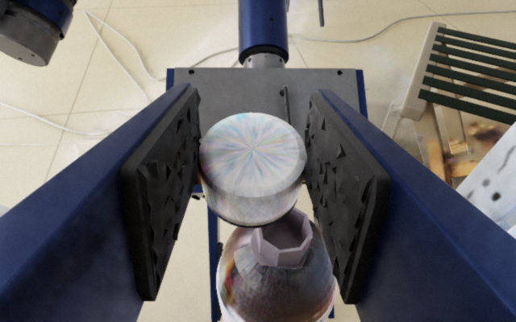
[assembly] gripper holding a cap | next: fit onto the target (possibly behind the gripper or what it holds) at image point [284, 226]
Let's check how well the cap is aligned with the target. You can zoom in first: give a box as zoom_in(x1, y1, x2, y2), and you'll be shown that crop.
zoom_in(80, 72, 330, 322)
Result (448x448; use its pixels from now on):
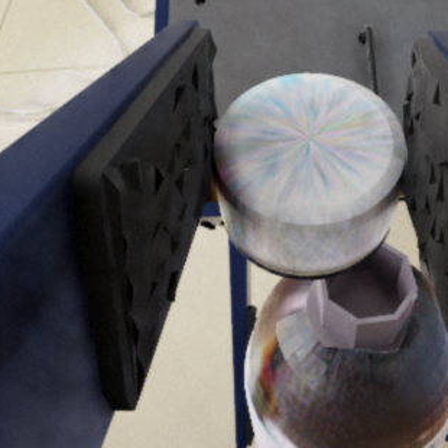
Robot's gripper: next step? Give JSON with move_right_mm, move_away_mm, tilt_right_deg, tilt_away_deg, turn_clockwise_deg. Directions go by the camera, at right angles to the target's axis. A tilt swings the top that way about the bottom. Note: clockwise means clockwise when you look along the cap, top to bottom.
{"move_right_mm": 14.5, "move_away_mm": 12.5, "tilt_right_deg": -1, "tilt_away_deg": 6, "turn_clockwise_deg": 0}
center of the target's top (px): [367, 277]
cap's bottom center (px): [307, 199]
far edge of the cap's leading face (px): [318, 133]
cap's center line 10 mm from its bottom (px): [308, 168]
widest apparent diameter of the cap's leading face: 173 px
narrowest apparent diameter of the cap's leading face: 147 px
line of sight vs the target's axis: 31 deg
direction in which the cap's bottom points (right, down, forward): [-0.03, 0.59, 0.81]
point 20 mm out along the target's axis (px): [374, 234]
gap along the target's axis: 46.3 mm
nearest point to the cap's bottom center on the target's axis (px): [388, 158]
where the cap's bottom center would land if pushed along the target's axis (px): [305, 314]
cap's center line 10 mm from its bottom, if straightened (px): [308, 163]
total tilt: 6 deg
